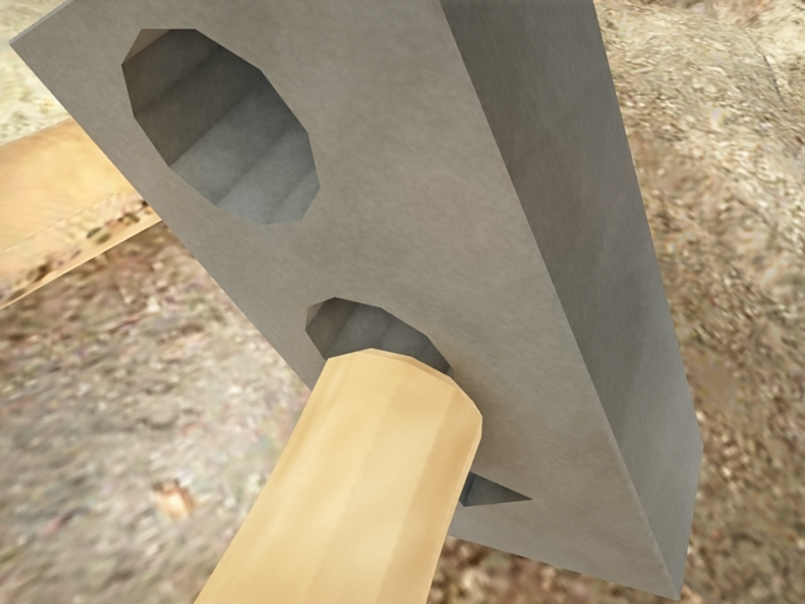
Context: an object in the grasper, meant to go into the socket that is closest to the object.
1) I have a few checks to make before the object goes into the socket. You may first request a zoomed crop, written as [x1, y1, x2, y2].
[260, 144, 720, 604]
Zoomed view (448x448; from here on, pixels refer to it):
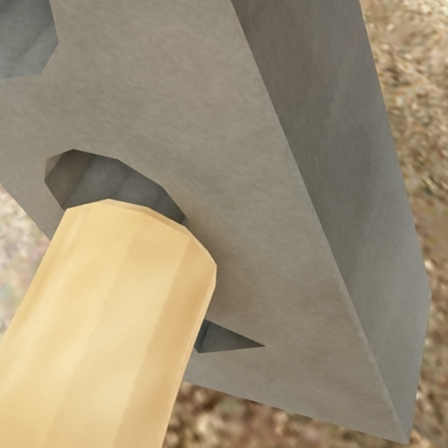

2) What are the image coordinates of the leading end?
(143, 239)

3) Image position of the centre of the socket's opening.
(114, 206)

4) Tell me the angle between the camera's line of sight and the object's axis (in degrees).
66°

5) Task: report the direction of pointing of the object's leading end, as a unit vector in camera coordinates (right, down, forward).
[0.36, -0.77, 0.53]

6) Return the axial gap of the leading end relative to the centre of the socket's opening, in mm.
6.1 mm

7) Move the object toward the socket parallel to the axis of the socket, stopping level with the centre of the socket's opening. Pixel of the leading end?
(155, 215)

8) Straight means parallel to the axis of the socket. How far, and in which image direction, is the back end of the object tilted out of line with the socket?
4° to the right

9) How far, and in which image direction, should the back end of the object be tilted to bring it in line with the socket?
4° to the left

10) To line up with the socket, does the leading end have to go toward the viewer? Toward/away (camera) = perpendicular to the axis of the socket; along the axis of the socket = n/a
no

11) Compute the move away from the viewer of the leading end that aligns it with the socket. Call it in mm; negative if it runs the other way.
5.0

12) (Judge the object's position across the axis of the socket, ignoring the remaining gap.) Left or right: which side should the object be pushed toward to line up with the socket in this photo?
left

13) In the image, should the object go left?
Yes

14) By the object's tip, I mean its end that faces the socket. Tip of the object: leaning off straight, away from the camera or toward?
Toward

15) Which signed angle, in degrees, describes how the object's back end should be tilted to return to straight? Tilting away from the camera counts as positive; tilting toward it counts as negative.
-2°

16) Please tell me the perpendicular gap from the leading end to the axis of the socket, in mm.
9.7 mm

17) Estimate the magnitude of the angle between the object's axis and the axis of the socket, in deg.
4°
